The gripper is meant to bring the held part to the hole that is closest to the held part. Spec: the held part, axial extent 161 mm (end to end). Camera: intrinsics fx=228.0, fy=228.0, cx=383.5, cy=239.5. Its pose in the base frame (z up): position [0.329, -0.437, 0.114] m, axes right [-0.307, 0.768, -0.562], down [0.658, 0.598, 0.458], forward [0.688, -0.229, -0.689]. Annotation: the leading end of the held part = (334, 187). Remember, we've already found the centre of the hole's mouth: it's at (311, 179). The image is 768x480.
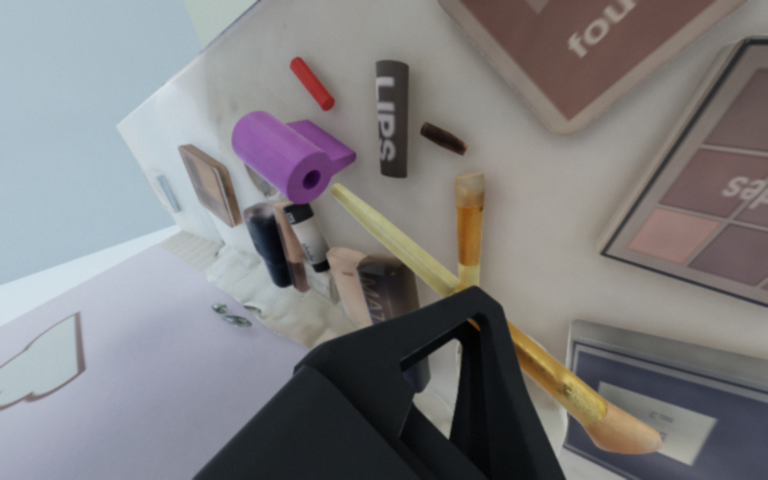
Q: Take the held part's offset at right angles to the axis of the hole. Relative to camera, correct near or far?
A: Near
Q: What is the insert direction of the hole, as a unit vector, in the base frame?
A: [0.00, -1.00, 0.00]
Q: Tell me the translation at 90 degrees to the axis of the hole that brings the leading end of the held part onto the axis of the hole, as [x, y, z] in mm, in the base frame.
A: [0.1, 0.0, 5.7]
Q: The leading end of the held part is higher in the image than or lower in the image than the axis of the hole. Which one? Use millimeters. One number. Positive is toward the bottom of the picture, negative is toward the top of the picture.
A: -4.0
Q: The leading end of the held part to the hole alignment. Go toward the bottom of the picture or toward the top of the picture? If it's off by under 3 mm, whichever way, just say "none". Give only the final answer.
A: Down
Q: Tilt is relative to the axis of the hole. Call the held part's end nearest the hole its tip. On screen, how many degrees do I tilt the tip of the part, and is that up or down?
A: 2°, down
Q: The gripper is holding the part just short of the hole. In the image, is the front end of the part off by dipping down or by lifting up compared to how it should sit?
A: up
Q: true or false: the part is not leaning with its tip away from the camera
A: false
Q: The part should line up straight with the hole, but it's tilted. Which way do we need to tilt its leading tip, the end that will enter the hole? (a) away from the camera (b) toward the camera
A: b
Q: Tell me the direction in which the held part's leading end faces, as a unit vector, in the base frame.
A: [0.01, -1.00, -0.07]
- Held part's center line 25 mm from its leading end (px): (366, 214)
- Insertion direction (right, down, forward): [-0.77, -0.60, 0.23]
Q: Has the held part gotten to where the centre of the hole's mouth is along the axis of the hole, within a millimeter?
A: No
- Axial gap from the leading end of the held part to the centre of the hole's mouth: 11.2 mm
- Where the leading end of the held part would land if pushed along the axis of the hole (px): (319, 176)
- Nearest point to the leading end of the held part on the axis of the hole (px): (326, 191)
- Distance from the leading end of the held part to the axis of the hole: 5.7 mm
